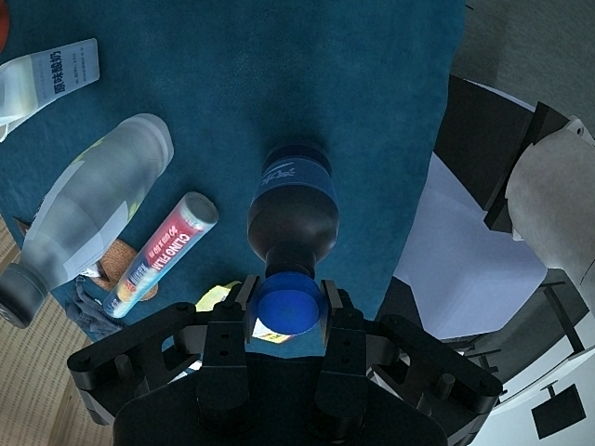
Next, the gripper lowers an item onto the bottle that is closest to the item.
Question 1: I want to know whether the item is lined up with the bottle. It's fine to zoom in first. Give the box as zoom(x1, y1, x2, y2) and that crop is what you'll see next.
zoom(250, 220, 370, 340)
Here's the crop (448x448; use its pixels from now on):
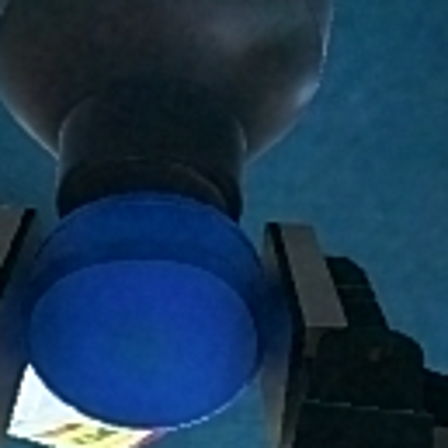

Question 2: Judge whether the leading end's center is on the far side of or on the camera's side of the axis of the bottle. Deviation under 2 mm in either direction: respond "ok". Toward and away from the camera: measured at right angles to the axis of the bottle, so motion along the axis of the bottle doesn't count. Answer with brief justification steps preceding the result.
Leading end at (147, 288), bottle at (149, 218)
Gap along the axis ≈ 7.9 mm
Pushed straight on, it lands at (148, 247)
Its miss has a component of 28.8 px away from the camera
Scale that way ≈ 4.21 px/mm
Offset = 28.8 / 4.21 = 6.8 mm
So: far side

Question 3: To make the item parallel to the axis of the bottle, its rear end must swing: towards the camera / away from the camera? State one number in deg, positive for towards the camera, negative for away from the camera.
-22

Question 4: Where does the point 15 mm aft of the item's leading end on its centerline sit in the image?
(145, 346)

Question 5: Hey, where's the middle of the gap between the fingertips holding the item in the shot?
(147, 291)

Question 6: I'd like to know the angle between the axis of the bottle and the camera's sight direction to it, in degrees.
50 degrees

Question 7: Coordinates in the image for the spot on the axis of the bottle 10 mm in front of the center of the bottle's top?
(147, 271)

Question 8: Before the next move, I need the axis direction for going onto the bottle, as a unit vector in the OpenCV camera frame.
[0.01, -0.62, 0.78]

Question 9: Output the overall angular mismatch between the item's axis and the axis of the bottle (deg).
22 degrees
